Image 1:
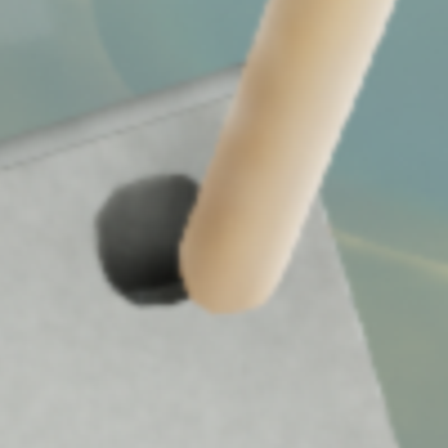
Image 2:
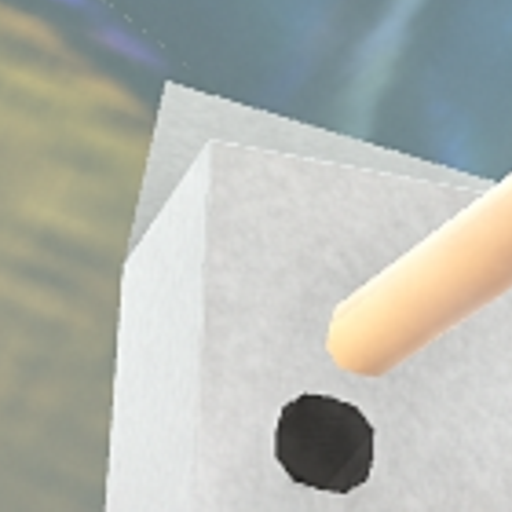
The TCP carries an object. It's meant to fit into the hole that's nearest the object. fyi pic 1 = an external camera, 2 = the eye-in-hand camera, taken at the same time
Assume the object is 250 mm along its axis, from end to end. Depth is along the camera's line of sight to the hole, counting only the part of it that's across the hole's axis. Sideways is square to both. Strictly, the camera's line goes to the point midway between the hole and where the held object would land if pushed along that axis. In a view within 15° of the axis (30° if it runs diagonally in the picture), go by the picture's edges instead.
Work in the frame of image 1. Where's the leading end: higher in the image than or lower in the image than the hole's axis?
lower

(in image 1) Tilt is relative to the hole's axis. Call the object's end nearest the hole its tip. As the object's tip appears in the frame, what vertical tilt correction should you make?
Tip tilted up

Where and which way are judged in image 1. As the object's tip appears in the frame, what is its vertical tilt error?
Tip tilted down

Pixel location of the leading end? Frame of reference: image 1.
[228, 267]

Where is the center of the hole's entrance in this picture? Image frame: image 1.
[161, 240]

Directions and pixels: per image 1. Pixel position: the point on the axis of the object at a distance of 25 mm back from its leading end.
[258, 189]

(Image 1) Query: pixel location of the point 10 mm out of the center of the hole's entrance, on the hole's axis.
[174, 250]

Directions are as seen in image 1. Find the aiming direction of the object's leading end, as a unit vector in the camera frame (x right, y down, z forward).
[-0.07, 0.17, 0.98]

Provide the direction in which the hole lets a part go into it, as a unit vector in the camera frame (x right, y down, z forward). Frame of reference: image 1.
[-0.09, -0.12, 0.99]

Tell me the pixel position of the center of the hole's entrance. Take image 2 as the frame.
[325, 443]

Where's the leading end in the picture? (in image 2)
[364, 337]

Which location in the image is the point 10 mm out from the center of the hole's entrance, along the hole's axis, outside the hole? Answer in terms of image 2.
[366, 393]

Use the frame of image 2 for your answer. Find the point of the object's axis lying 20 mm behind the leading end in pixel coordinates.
[435, 287]

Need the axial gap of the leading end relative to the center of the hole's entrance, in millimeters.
16.5

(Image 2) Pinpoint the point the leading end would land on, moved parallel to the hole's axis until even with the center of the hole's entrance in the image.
[296, 422]

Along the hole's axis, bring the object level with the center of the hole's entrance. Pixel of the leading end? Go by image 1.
[204, 250]
